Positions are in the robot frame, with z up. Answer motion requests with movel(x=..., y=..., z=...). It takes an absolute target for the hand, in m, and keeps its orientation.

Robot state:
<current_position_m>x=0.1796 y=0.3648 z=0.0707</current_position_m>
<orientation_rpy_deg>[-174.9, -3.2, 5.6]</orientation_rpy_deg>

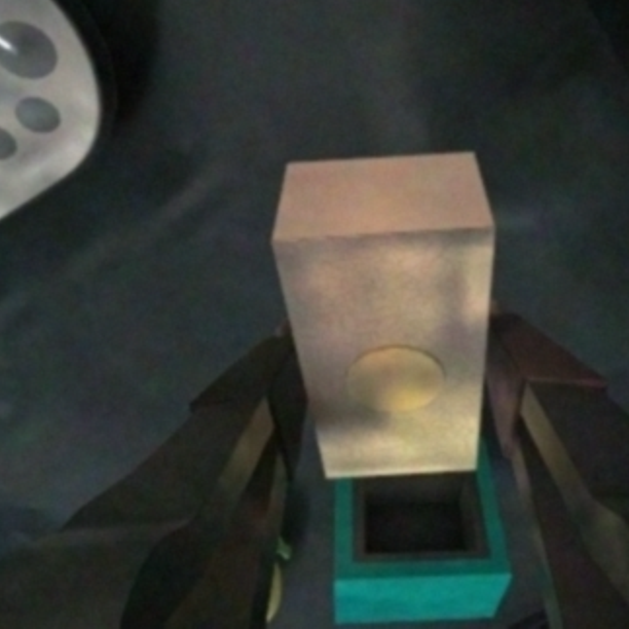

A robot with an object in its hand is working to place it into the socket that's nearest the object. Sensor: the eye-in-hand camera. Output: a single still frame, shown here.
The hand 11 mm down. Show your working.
Now at x=0.1796 y=0.3648 z=0.0707
Move by x=0.0000 y=0.0000 z=-0.0110
x: 0.1796 + 0.0000 = 0.1796
y: 0.3648 + 0.0000 = 0.3648
z: 0.0707 - 0.0110 = 0.0597
Answer: movel(x=0.1796, y=0.3648, z=0.0597)

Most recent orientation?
[-174.9, -3.2, 5.6]
